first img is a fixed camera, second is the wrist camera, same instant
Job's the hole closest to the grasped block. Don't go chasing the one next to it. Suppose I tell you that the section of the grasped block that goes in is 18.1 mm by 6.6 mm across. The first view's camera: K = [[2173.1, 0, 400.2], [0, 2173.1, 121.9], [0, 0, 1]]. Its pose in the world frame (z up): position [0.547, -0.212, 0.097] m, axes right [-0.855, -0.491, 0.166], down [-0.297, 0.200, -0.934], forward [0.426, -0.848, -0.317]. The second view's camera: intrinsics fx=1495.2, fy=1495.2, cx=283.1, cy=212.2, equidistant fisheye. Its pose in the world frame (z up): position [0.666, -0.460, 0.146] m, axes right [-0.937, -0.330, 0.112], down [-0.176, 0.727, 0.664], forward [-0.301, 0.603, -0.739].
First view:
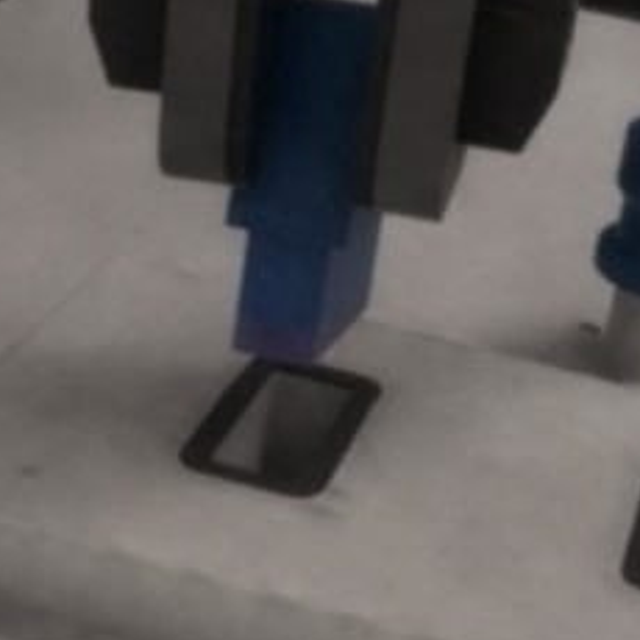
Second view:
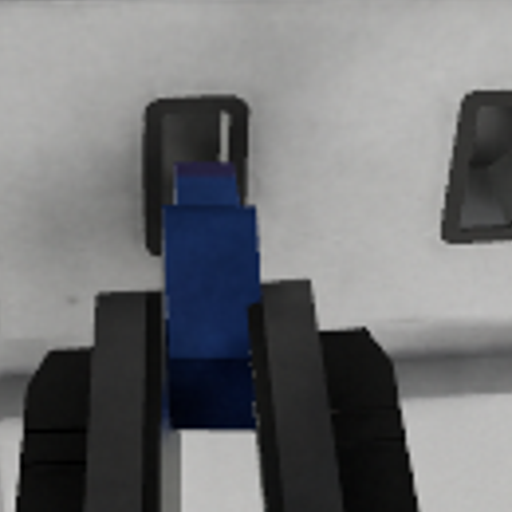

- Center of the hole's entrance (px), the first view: (285, 420)
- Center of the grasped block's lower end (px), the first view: (302, 329)
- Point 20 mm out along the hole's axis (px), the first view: (322, 198)
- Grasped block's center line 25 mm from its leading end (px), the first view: (349, 32)
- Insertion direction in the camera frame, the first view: [-0.17, 0.93, 0.32]
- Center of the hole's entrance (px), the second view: (195, 180)
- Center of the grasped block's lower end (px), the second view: (201, 228)
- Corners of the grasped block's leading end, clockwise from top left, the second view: (173, 161), (234, 161), (228, 291), (171, 292)
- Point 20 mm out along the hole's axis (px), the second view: (208, 303)
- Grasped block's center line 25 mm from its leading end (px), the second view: (213, 381)
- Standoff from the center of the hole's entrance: 8 mm
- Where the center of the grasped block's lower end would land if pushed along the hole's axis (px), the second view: (196, 179)
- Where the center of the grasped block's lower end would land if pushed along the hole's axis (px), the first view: (286, 420)

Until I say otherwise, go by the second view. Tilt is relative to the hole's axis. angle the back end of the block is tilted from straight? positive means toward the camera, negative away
+5.8°

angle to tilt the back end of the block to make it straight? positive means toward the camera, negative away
-5.8°

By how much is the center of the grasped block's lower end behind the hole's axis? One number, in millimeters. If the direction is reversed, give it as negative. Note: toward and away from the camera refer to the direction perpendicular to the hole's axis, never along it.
0

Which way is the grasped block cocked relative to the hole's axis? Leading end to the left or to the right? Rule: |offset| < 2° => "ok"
ok

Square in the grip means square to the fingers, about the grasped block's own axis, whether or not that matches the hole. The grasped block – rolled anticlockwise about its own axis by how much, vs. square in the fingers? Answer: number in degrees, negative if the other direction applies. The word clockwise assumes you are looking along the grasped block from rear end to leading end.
-5.7
